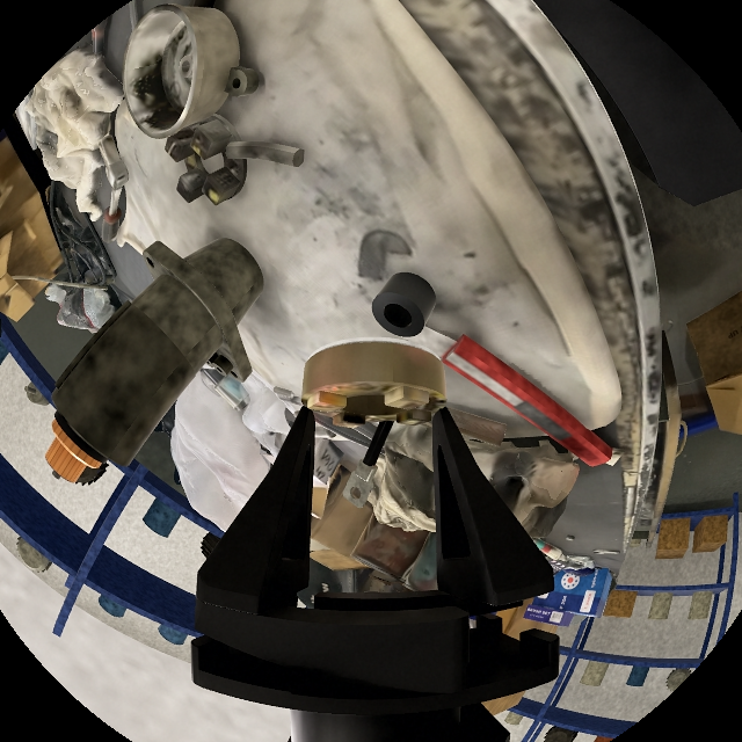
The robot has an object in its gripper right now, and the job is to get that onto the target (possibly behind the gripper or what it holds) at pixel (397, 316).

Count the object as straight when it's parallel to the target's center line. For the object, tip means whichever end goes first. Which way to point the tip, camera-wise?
Away from the camera.
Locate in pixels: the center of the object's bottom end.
(374, 368)
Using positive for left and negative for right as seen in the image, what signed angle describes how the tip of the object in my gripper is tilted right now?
28°
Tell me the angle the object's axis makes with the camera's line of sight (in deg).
67°
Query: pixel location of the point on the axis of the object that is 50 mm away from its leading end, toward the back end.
(372, 501)
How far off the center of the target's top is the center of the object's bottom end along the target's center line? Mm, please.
31.0 mm
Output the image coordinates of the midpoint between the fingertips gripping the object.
(374, 412)
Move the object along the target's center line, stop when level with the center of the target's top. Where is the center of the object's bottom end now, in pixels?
(404, 318)
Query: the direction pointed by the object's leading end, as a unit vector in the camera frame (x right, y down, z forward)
[0.01, -0.93, 0.38]
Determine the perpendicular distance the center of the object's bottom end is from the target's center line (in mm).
3.6 mm
